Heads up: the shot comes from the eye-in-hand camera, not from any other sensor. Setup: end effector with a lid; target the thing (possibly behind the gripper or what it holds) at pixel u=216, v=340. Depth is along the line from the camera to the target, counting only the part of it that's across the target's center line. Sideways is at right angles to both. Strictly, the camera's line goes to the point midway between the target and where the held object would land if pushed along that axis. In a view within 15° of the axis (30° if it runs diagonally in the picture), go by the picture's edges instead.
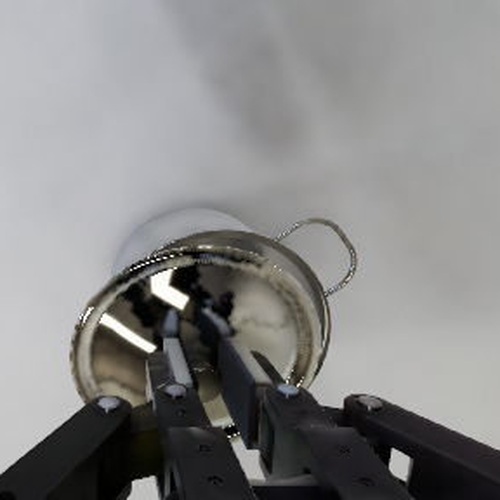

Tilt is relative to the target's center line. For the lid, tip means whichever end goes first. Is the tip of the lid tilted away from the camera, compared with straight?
No
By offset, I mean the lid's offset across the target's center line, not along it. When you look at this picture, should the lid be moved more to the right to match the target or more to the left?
right
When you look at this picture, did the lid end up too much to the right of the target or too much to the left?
left
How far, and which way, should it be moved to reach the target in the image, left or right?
11.6 mm right
